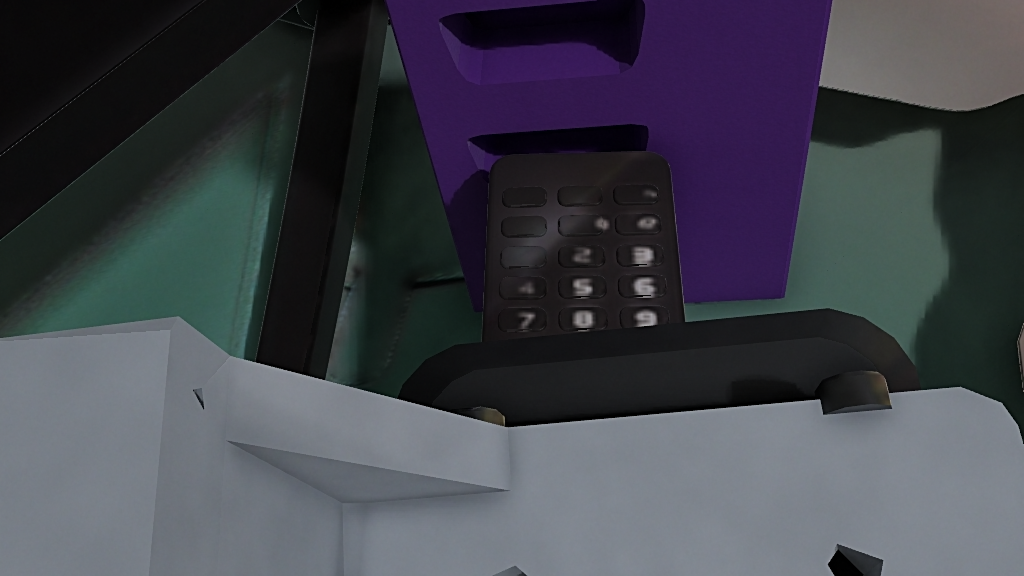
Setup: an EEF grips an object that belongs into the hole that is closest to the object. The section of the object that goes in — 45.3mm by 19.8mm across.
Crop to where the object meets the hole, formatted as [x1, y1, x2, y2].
[320, 0, 740, 420]
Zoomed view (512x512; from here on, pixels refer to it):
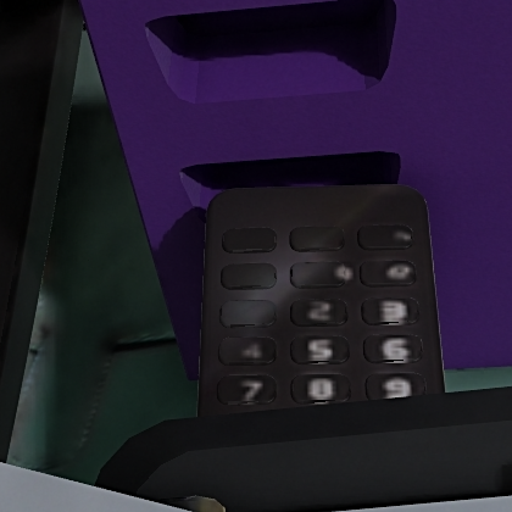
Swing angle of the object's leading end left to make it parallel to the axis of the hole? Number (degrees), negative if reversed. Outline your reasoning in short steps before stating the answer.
Leading end at (315, 211)
30 mm back along its center line: (318, 327)
If it were straight, that would be at (315, 320)
The difference has a component of 3.1 px right
At about 5.08 px/mm, that's 3.1 / 5.08 = 0.6 mm
Its rear end leans asin(0.6 / 30) = 1° that way, so its leading end points left
Answer: -1
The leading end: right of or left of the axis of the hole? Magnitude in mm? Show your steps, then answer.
Leading end at (315, 211), hole at (292, 193)
Gap along the axis ≈ 3.4 mm
Pushed straight in, it lands at (315, 200)
Its miss has a component of 23.5 px right
Scale that way ≈ 4.67 px/mm
Offset = 23.5 / 4.67 = 5.0 mm
Answer: right, 5.0 mm
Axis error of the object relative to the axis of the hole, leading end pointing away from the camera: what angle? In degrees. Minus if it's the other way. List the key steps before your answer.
If it were straight, the object would be seen about 45° from end-on
It's seen about 50° from end-on
Its rear end leans 50 - 45 = 5° farther from the camera, so its leading end points closer to the camera
Answer: -5
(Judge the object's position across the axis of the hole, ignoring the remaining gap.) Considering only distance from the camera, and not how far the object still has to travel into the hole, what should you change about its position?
Move it closer to the camera
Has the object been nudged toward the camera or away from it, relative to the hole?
Away from it
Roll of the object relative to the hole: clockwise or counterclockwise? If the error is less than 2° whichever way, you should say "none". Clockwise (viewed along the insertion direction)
clockwise
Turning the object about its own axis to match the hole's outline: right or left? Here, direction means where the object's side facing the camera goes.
left
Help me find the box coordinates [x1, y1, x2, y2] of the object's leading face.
[218, 181, 415, 239]
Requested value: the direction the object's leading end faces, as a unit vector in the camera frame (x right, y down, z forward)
[0.02, -0.84, 0.55]
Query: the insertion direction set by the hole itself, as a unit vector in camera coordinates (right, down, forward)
[0.05, -0.79, 0.61]
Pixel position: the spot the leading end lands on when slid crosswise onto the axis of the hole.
(292, 205)
